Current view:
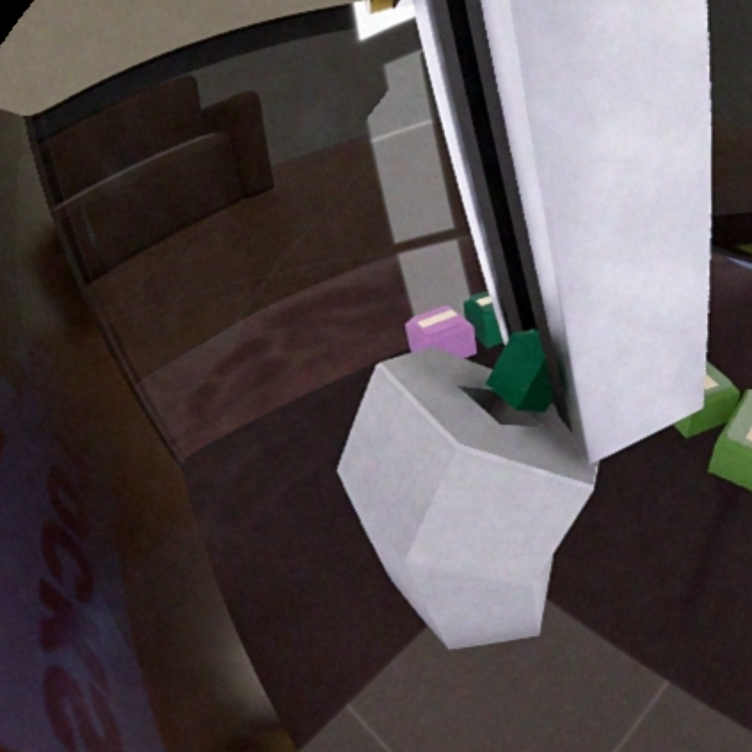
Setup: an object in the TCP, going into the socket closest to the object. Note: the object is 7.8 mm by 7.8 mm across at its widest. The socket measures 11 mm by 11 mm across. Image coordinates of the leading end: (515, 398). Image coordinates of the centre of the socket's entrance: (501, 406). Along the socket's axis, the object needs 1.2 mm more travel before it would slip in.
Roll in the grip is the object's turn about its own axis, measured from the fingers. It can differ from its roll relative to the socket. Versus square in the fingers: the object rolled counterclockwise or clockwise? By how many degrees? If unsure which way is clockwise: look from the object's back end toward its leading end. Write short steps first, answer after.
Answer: Across its leading end, its midline runs from (501, 385) to (531, 411)
Square in the fingers, that would run from (507, 387) to (525, 410)
So it's rolled about 21° counterclockwise
So: counterclockwise, 21 deg

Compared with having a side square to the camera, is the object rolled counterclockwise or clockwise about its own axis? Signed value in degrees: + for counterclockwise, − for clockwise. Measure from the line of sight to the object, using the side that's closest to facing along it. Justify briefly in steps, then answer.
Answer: Across its leading end, its midline runs from (501, 385) to (531, 411)
Square to the camera, that would run from (494, 386) to (536, 409)
So it's rolled about 35° clockwise
So: -35

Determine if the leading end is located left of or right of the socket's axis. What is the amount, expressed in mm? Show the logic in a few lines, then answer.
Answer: Leading end at (515, 398), socket at (501, 406)
Gap along the axis ≈ 1.2 mm
Pushed straight in, it lands at (512, 404)
Its miss has a component of 9.0 px right
Scale that way ≈ 6.19 px/mm
Offset = 9.0 / 6.19 = 1.5 mm
So: right, 1.5 mm

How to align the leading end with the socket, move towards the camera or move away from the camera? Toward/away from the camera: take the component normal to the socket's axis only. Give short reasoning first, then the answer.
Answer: Leading end at (515, 398), socket at (501, 406)
Gap along the axis ≈ 1.2 mm
Pushed straight in, it lands at (512, 404)
Its miss has a component of 7.1 px away from the camera
Scale that way ≈ 1.9 px/mm
Offset = 7.1 / 1.9 = 3.7 mm
So: towards

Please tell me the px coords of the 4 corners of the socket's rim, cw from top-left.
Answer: (456, 385), (502, 391), (544, 426), (500, 425)

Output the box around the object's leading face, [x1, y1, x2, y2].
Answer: [485, 383, 545, 412]

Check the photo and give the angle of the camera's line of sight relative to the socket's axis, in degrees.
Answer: 72 deg

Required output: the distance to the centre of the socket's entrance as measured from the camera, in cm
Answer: 7.9 cm

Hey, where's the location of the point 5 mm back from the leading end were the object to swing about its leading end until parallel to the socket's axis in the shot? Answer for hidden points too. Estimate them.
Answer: (530, 372)
